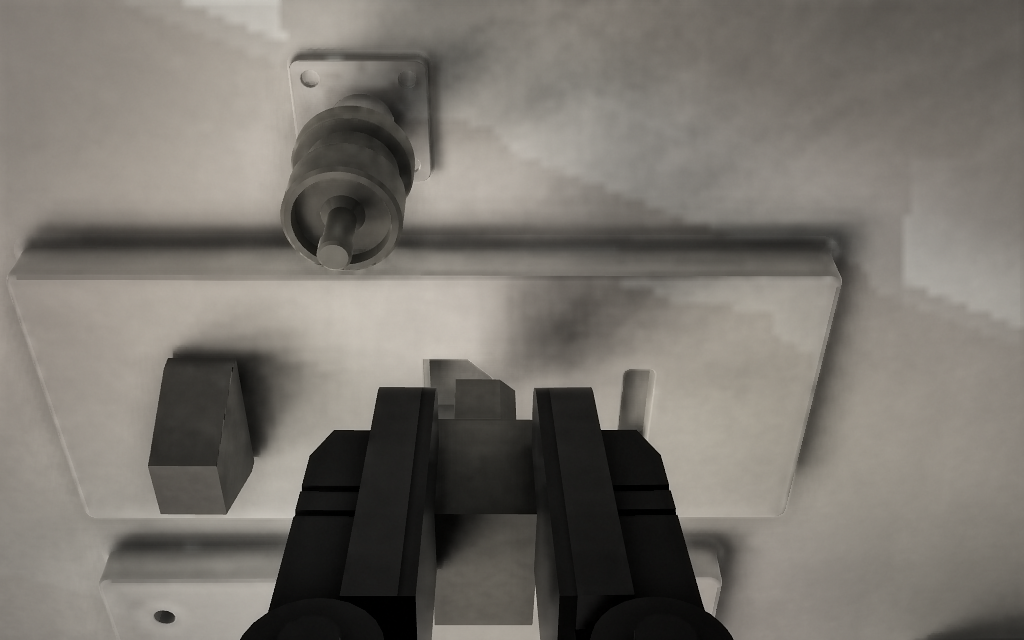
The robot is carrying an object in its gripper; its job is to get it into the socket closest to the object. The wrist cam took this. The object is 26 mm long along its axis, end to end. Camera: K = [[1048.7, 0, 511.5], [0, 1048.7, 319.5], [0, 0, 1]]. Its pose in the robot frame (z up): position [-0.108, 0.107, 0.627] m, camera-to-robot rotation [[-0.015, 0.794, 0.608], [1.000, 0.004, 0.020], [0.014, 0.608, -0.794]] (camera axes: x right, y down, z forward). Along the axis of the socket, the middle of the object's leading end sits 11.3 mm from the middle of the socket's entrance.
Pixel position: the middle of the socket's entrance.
(458, 407)
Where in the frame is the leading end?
(484, 423)
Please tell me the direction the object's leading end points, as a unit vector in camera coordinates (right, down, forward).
[-0.02, -0.62, 0.79]
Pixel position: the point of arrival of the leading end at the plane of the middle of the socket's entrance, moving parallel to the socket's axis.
(485, 371)
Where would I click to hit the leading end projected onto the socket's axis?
(456, 459)
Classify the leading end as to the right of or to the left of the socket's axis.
right
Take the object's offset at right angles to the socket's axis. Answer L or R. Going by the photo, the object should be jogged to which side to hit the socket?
L
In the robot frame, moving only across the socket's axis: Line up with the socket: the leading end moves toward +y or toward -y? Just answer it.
-y
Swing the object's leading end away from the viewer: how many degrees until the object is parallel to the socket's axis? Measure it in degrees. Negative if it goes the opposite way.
1
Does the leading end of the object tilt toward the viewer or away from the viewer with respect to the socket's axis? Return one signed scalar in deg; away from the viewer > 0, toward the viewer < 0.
-1
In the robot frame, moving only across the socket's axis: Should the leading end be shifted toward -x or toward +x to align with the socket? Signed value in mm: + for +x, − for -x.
7.1
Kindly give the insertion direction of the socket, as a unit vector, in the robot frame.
[0.00, 0.00, -1.00]
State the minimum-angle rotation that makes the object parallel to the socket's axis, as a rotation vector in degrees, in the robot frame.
[1, -1, 0]
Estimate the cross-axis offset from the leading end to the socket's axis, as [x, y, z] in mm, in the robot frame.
[7.1, -4.0, 0.0]
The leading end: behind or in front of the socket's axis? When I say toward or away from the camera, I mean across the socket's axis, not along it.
in front
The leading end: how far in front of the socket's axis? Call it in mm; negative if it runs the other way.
7.2
